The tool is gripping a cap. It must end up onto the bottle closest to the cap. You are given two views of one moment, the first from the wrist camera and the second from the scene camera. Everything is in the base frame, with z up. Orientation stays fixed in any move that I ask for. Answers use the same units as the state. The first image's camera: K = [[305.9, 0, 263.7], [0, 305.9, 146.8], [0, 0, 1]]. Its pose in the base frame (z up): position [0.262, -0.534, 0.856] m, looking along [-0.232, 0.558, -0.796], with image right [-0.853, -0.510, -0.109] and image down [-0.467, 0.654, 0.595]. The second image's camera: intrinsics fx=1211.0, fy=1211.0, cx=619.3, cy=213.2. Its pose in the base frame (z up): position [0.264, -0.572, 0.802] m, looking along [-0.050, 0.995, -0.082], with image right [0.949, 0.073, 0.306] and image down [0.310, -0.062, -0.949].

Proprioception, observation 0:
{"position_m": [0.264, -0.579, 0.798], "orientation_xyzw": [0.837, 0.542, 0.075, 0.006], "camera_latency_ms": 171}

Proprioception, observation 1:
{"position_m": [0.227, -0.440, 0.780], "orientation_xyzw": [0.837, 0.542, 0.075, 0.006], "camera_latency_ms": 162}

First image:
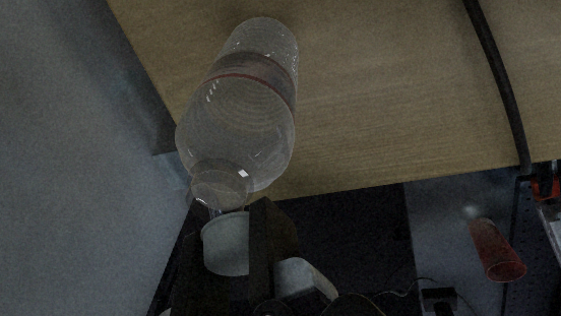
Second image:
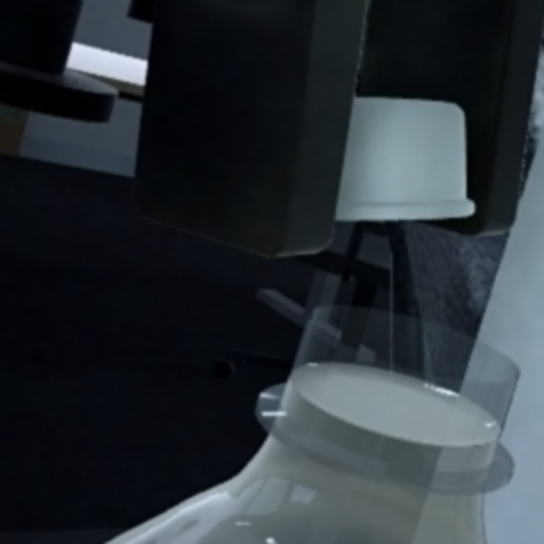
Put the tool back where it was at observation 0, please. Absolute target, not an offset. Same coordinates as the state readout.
[0.264, -0.579, 0.798]
